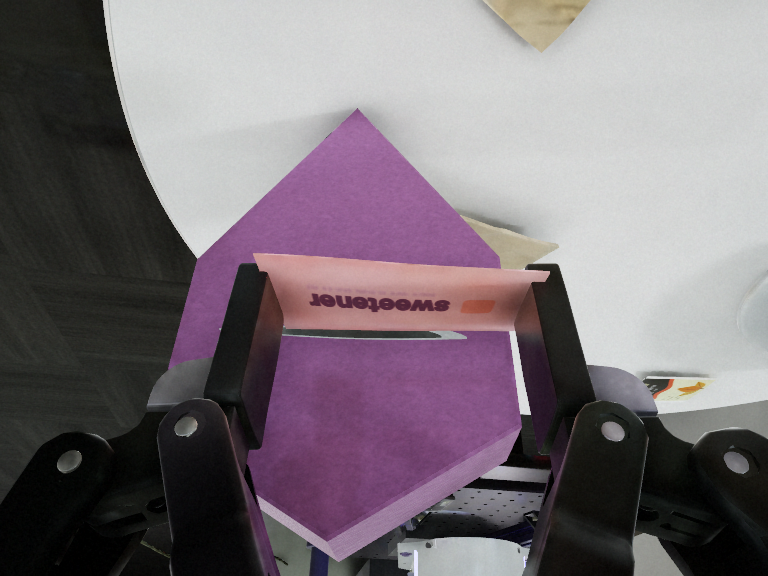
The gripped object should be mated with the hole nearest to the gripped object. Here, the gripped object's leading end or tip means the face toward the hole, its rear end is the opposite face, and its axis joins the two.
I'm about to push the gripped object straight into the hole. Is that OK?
No. Tilt the gripped object's rear end 5° away from the viewer, pivoting on its leading end. Shift the gripped object 17 mm to the left and 17 mm away from the viewer. Then guide it straight in.
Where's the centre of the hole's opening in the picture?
(341, 332)
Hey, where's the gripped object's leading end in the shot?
(398, 330)
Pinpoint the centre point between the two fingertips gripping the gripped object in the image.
(399, 279)
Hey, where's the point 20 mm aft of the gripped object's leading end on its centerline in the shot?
(399, 293)
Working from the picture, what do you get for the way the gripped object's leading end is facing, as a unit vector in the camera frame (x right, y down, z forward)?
[0.02, 0.51, 0.86]
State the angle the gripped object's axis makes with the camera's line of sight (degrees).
26
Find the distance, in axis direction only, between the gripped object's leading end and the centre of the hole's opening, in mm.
26
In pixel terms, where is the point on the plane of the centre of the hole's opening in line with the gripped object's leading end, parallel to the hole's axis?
(399, 374)
